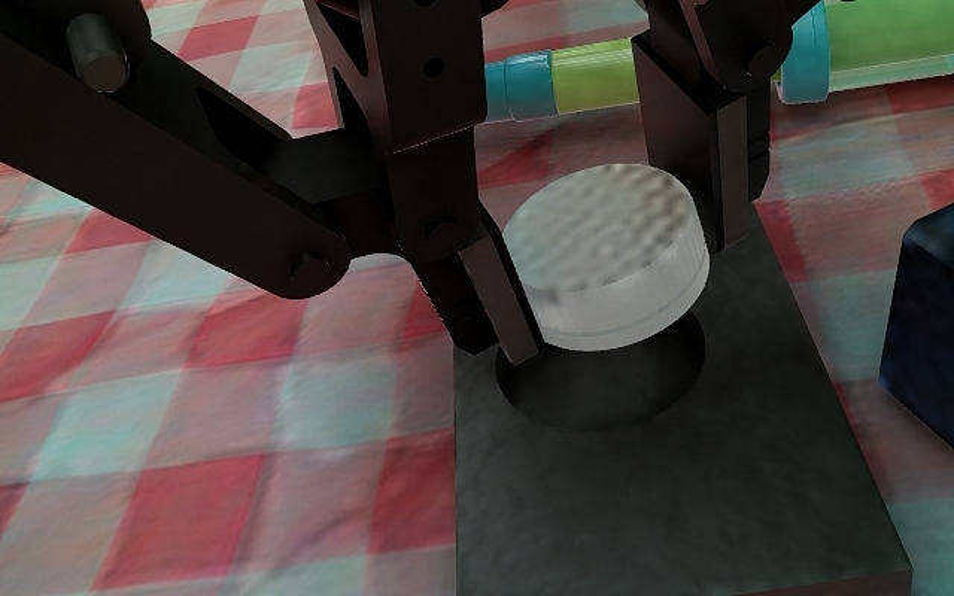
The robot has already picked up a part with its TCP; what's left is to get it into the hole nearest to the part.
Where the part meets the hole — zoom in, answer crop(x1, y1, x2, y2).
crop(370, 140, 790, 560)
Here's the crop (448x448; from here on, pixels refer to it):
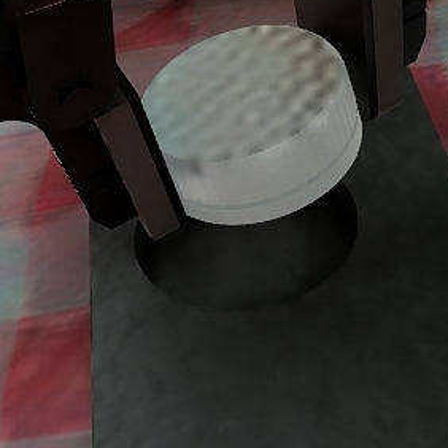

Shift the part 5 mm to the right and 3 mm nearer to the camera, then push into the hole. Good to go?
No. That move goes the wrong way. Swing the part's top 7.3° to the right, pivoting on its leading end. Move the part 5 mm to the left and 3 mm nearer to the camera. Then slide it straight in.

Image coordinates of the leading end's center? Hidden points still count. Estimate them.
(257, 147)

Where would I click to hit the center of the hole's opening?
(243, 224)

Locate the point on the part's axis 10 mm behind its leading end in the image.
(241, 104)

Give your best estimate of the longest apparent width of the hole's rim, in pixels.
225 px

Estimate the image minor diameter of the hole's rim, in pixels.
157 px

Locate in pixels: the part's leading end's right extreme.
(360, 118)

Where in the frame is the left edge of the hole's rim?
(133, 244)

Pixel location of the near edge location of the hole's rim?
(257, 309)

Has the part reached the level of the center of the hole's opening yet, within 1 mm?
no

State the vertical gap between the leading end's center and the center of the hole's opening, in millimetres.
15 mm

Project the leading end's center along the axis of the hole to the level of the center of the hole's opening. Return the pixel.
(267, 209)

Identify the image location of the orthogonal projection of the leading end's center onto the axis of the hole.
(231, 163)
